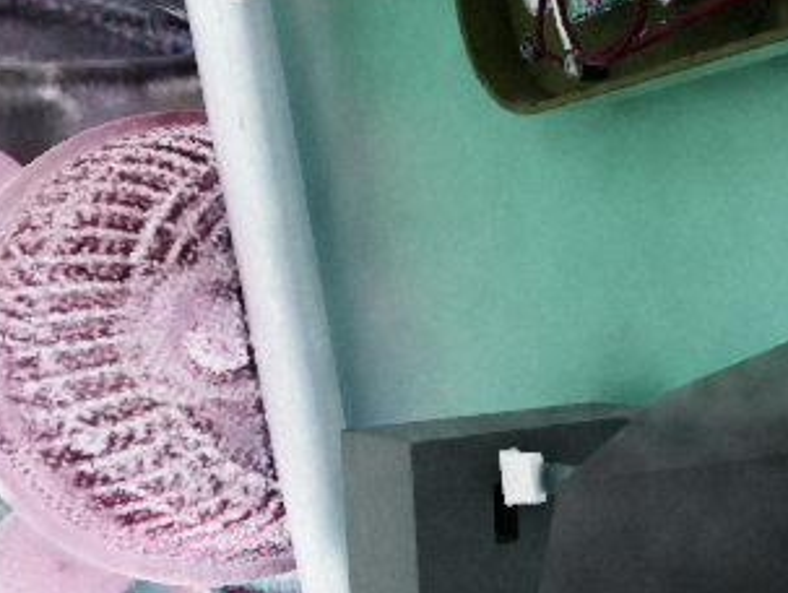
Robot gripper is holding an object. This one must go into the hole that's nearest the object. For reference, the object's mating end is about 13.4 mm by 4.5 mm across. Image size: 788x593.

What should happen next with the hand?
Swing the object's back end 10 deg toward the bottom of the picture and 3 deg away from the viewer, pivoting on its leading end. Shift the object 8 mm toward the bottom of the picture and 7 mm away from the viewer. Then slide it straight in.

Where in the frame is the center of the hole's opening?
(506, 512)

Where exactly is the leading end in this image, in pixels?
(507, 477)

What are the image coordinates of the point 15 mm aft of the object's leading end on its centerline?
(539, 473)

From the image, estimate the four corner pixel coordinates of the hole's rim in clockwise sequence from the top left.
(492, 483), (516, 479), (519, 541), (495, 545)

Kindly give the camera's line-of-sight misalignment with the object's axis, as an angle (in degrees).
30

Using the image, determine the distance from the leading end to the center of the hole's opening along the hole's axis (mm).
7
